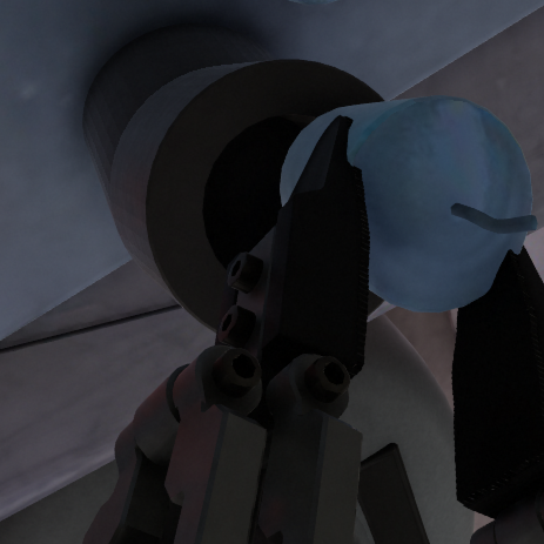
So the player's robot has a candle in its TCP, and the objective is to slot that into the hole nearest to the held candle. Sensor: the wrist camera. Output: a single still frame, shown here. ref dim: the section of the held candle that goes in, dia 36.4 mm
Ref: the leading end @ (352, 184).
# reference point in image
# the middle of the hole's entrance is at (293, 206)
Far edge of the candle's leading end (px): (420, 203)
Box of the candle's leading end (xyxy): [277, 105, 423, 262]
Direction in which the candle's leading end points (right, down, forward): [-0.39, -0.09, 0.92]
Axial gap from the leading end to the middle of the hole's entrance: 3.7 mm
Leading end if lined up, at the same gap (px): (298, 208)
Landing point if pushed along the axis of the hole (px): (346, 183)
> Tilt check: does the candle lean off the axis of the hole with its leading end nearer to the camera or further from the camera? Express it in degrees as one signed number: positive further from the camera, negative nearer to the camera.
-0.2
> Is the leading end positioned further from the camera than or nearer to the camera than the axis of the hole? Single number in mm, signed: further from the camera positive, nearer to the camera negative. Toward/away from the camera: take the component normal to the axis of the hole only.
10.2
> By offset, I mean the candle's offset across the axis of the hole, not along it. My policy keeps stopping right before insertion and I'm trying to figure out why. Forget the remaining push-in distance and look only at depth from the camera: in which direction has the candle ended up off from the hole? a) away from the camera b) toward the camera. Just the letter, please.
a
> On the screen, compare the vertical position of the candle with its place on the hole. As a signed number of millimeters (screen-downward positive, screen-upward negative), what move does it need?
+7.6 mm
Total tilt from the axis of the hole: 0.2 deg
